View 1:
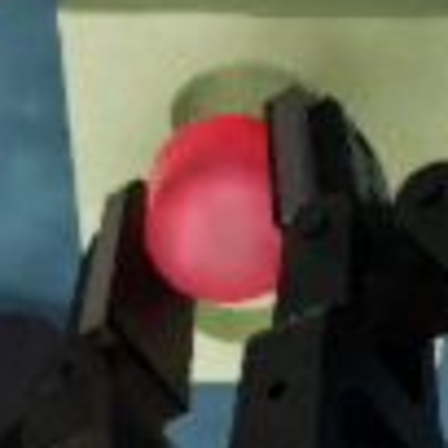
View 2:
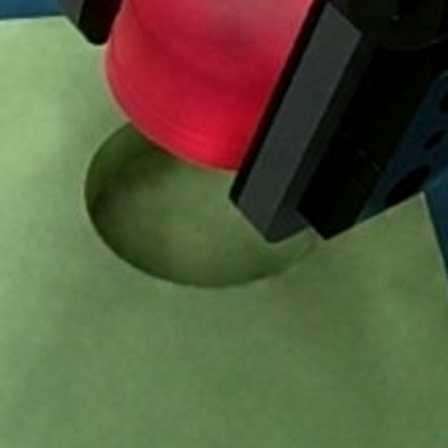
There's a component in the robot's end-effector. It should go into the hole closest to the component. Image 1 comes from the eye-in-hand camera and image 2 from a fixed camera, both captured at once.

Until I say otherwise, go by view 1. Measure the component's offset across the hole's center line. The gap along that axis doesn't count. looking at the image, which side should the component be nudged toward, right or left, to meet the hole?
right
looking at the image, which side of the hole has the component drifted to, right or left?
left
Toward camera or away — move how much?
2.4 mm away from the camera.
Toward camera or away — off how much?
2.4 mm toward the camera.
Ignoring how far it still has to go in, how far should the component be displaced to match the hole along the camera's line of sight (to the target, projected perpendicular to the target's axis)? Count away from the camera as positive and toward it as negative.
+2.4 mm
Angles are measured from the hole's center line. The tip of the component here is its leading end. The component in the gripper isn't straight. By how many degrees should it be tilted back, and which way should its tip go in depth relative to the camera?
13.5°, tip toward the camera
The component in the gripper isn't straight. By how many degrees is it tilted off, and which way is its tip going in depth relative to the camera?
13.5°, tip away from the camera
